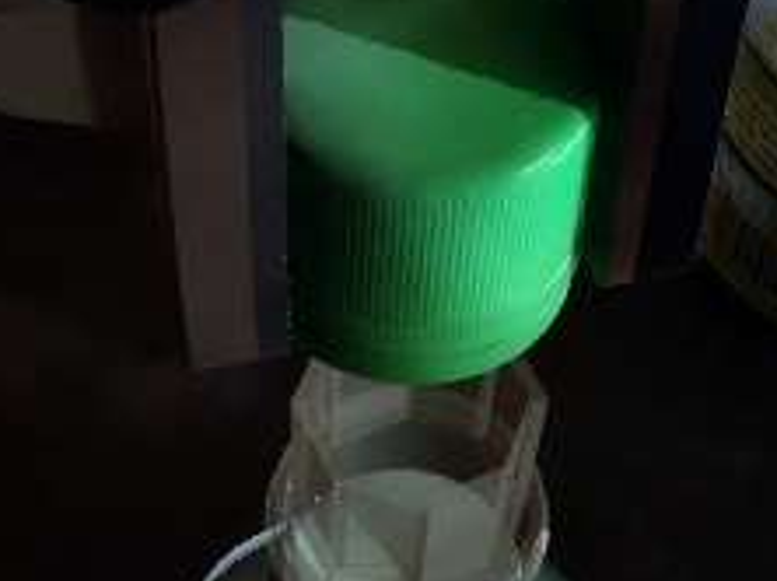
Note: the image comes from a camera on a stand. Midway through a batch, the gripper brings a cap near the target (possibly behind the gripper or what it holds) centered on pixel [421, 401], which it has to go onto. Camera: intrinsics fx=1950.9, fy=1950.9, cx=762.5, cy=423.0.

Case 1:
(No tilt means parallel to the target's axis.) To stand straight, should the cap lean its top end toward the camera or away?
toward

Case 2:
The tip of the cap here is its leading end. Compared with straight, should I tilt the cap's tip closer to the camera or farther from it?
Farther from the camera.

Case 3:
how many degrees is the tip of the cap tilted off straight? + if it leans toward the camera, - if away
+4°

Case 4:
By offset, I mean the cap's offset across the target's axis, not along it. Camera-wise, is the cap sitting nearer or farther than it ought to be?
farther

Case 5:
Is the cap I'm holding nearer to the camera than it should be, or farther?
It's farther than it should be.

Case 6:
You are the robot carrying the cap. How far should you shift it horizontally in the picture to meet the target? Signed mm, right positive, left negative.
+2 mm

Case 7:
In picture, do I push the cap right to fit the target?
Yes

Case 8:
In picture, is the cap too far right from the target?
No
